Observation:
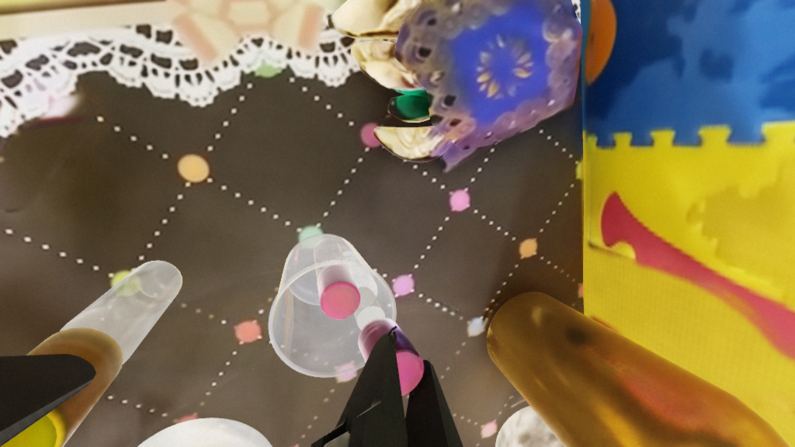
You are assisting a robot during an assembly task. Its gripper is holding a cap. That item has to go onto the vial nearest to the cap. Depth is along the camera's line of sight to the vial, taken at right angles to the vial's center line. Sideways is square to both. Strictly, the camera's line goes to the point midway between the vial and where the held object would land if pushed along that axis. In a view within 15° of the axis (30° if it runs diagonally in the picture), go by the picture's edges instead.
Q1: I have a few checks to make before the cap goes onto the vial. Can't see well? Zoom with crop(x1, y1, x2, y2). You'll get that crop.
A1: crop(310, 280, 450, 420)
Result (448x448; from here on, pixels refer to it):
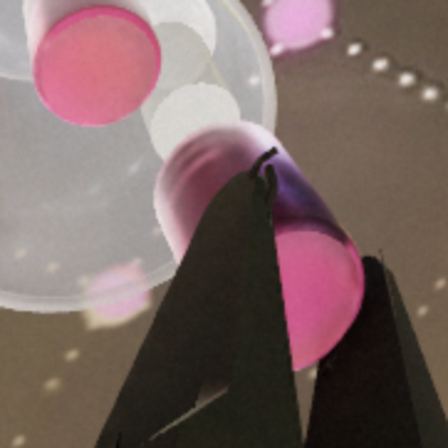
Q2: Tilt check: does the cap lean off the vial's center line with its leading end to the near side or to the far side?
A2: Far side
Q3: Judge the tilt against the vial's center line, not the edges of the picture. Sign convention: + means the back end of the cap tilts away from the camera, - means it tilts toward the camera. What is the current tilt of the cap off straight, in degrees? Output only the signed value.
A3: -2
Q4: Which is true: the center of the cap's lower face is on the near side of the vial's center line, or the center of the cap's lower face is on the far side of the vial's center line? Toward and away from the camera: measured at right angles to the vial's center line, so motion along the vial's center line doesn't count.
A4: Near side
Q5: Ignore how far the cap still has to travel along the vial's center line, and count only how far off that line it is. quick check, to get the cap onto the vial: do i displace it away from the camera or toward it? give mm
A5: away from the camera, 2.1 mm
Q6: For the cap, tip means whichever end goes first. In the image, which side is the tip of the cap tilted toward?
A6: Left
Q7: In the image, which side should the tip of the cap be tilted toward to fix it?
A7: Right
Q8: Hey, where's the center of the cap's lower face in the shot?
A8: (223, 187)
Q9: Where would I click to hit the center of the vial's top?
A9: (195, 126)
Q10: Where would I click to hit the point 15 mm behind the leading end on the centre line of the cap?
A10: (263, 254)
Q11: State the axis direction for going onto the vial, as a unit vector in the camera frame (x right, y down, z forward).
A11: [-0.28, -0.22, 0.93]
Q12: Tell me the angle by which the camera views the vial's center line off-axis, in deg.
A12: 31
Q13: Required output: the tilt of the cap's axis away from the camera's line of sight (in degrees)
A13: 32
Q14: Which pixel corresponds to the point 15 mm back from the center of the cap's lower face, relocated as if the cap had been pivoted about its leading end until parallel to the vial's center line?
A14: (256, 262)
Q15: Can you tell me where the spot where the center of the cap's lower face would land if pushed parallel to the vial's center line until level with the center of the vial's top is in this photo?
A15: (191, 113)
